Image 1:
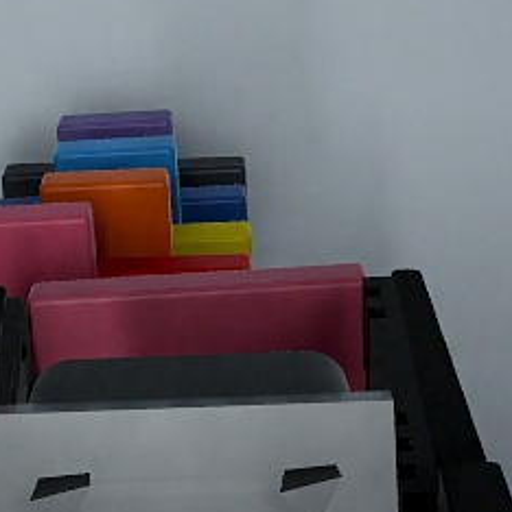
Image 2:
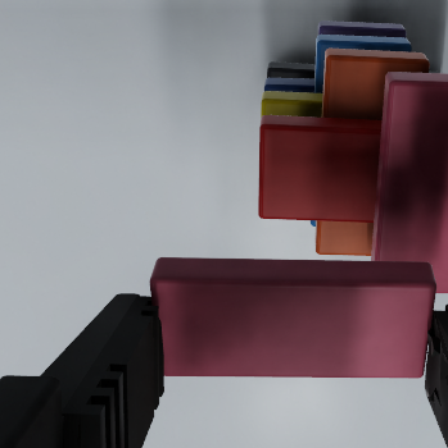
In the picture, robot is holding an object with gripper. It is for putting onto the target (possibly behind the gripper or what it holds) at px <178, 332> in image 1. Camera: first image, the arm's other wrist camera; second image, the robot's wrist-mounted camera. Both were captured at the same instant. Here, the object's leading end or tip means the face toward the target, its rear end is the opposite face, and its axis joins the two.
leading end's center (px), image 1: (201, 341)
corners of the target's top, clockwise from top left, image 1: (97, 273), (253, 268), (258, 390), (105, 394)
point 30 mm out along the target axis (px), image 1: (174, 433)
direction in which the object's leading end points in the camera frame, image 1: [0.04, -0.19, 0.98]
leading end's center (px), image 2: (294, 306)
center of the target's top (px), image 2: (318, 176)
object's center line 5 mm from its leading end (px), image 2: (294, 326)
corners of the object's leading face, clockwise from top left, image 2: (156, 254), (431, 259), (418, 353), (166, 350)
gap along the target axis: 26.8 mm
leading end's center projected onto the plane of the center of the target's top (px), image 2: (294, 229)
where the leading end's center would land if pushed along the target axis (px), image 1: (202, 260)
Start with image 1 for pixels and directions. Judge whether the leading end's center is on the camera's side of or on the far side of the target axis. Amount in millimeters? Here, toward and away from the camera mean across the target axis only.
11.8 mm to the camera's side
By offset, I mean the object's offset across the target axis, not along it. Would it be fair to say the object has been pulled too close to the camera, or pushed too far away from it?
pulled
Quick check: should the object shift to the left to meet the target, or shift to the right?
It should shift to the left.
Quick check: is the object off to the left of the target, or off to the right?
It's off to the right.
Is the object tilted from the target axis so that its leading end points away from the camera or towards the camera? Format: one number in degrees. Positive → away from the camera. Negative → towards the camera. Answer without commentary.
+4
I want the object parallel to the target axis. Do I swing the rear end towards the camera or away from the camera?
away
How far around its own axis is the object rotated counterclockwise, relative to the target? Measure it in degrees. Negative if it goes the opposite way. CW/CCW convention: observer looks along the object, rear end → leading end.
+2
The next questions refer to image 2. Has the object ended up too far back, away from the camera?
Yes
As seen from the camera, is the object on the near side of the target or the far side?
far
